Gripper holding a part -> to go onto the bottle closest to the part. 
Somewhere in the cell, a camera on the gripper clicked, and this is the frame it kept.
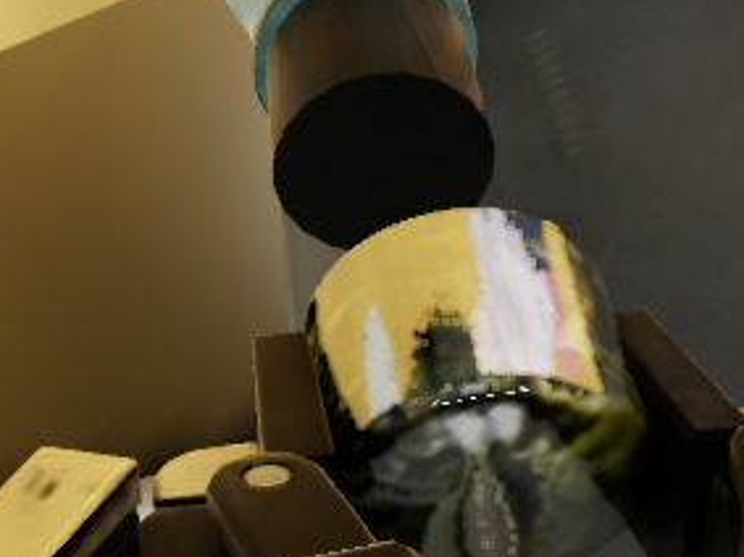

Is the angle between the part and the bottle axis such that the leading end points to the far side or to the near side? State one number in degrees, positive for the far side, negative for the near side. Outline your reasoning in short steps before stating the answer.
If it were straight, the part would be seen about 44° from end-on
It's seen about 46° from end-on
Its rear end leans 46 - 44 = 2° to the far side, so its leading end points to the near side
Answer: -2

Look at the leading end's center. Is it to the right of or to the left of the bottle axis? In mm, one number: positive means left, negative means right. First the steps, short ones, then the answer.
Leading end at (453, 319), bottle at (384, 168)
Gap along the axis ≈ 35.2 mm
Pushed straight on, it lands at (419, 160)
Its miss has a component of 36.7 px right
Scale that way ≈ 6.71 px/mm
Offset = 36.7 / 6.71 = 5.5 mm
Answer: -5.5

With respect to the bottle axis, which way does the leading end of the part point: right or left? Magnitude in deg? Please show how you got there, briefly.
Leading end at (453, 319)
30 mm back along its center line: (490, 504)
If it were straight, that would be at (492, 498)
The difference has a component of 2.5 px left
At about 8.83 px/mm, that's 2.5 / 8.83 = 0.3 mm
Its rear end leans asin(0.3 / 30) = 1° that way, so its leading end points right
Answer: right, 1°

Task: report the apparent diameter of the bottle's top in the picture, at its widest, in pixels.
225 px

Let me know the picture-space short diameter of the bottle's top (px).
178 px

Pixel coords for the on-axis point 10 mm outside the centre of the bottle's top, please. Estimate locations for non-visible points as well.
(391, 209)

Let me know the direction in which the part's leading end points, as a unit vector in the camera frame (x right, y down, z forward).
[-0.04, -0.72, 0.69]
